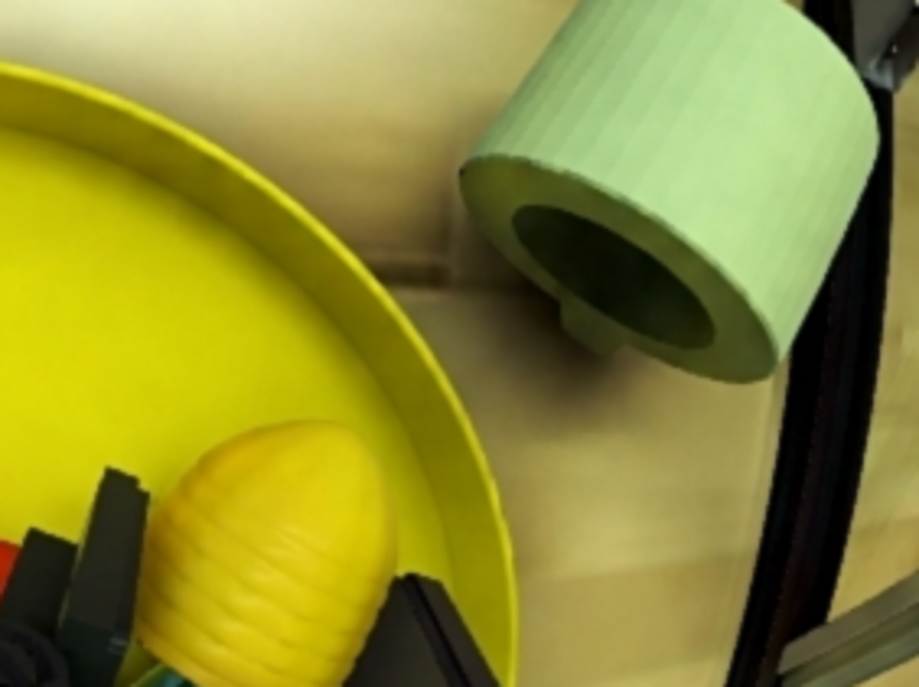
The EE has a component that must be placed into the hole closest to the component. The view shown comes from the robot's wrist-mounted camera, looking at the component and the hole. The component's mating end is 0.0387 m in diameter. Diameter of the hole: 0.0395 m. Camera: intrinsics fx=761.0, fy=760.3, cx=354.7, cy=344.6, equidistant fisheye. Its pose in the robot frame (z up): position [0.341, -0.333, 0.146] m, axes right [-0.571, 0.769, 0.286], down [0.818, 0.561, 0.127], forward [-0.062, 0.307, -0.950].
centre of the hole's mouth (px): (611, 280)
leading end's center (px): (352, 429)
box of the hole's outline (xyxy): [511, 205, 715, 349]
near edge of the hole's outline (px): (644, 250)
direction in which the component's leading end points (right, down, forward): [0.53, -0.84, 0.12]
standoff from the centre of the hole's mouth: 43.8 mm
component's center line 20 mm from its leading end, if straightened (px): (280, 531)
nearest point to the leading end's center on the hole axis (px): (463, 505)
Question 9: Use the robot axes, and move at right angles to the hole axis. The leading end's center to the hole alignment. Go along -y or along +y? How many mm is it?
19.6 mm +y
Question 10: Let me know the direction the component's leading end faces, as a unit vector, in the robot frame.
[-1.00, -0.03, -0.07]
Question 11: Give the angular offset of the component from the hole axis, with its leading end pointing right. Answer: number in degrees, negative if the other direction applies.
-3
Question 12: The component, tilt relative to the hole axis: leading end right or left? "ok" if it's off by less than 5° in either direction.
ok
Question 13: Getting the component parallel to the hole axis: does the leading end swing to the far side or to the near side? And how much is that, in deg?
3° to the near side
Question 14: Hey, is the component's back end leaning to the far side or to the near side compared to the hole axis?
near side
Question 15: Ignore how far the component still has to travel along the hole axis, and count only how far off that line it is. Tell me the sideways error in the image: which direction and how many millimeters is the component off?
Left, 21.3 mm
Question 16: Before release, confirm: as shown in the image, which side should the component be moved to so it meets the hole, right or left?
Right
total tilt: 4°
